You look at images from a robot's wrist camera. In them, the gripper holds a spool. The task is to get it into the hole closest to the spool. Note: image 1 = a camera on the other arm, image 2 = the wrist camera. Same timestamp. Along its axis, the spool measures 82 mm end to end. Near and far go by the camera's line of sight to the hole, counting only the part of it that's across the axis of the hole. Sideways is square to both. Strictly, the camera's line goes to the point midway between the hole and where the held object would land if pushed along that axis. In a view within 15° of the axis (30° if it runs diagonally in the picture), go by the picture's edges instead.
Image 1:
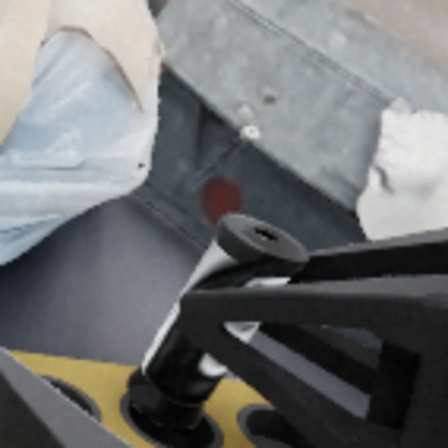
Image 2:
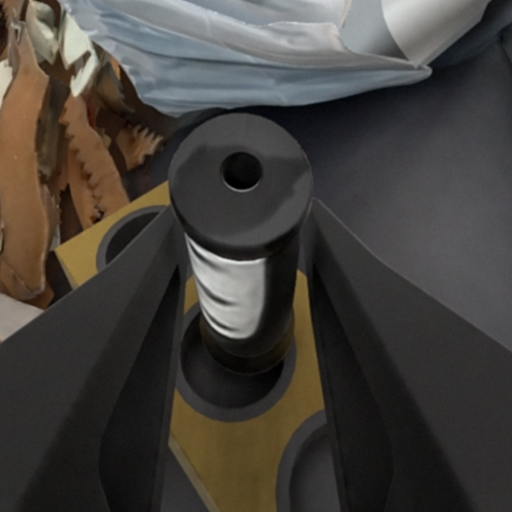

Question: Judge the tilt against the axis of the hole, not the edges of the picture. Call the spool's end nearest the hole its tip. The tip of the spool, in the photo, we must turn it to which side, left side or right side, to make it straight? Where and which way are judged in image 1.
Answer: right
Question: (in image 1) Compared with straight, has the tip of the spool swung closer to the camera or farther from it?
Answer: farther
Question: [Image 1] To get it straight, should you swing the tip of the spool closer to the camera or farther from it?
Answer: closer
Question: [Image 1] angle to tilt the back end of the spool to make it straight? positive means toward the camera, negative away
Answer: -2°
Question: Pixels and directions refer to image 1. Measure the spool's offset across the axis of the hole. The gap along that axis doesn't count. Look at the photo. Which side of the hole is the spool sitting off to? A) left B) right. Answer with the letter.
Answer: A
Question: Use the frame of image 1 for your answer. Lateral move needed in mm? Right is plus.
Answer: 5.2 mm
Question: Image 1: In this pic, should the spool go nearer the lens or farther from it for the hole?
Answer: Nearer
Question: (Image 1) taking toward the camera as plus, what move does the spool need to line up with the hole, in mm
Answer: +5.6 mm
